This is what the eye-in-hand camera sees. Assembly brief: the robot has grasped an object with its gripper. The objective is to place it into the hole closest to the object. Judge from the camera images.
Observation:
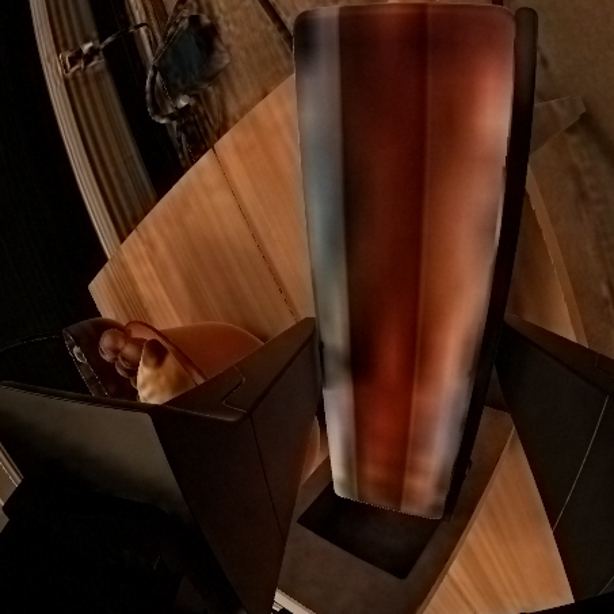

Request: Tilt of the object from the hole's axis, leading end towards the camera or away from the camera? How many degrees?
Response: 1° away
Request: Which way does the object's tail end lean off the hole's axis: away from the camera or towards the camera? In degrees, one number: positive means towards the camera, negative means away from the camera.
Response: 1
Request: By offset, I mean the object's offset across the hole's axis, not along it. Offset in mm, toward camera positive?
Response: -13.4 mm
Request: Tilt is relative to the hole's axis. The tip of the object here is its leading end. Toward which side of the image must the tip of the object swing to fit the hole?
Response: Right
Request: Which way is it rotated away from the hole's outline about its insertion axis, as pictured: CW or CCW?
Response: CCW
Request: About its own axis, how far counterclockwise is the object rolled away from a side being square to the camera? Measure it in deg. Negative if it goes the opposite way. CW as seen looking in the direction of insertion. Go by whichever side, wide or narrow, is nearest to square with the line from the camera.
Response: -9
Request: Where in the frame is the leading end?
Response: (411, 452)
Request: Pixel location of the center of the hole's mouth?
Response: (389, 493)
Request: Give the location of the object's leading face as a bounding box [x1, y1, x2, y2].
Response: [335, 394, 473, 524]
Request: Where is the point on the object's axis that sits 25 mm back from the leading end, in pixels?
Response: (415, 408)
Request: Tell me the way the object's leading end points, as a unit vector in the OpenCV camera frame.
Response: [0.01, 0.88, 0.48]
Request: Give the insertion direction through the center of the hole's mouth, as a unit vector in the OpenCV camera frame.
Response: [0.04, 0.89, 0.46]
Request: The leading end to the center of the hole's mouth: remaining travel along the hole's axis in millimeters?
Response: 7.7 mm
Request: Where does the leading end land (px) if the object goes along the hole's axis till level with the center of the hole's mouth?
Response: (410, 464)
